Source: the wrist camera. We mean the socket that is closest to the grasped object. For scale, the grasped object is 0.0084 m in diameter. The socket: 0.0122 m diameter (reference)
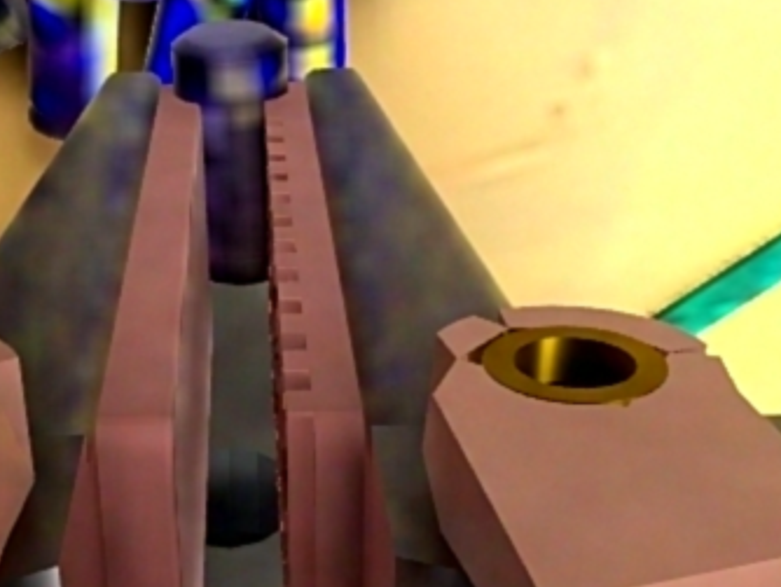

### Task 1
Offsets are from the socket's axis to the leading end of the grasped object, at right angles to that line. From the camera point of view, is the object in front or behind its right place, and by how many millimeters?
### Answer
Behind, 2 mm
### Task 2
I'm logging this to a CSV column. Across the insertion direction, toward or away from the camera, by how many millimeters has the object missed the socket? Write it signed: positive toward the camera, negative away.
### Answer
-2
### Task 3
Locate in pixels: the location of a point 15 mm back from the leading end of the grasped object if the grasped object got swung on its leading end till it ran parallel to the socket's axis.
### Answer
[233, 95]
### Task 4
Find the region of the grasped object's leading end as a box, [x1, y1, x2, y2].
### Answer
[187, 242, 294, 291]
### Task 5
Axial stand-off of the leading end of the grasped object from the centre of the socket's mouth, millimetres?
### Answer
24 mm
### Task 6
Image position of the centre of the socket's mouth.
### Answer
[228, 496]
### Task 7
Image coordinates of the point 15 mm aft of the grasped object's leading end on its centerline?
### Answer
[231, 79]
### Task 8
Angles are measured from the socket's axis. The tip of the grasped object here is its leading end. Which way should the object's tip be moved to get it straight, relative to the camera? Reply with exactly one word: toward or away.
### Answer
away
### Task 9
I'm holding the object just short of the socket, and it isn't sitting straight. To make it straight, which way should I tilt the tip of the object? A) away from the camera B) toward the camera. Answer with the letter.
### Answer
A
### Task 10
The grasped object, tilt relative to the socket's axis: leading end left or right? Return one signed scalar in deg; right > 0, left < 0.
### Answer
+0.5
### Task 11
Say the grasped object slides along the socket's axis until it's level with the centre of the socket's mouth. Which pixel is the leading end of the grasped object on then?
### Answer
[249, 482]
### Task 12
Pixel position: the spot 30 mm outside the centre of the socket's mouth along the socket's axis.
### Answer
[213, 215]
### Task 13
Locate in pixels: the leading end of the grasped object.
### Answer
[240, 266]
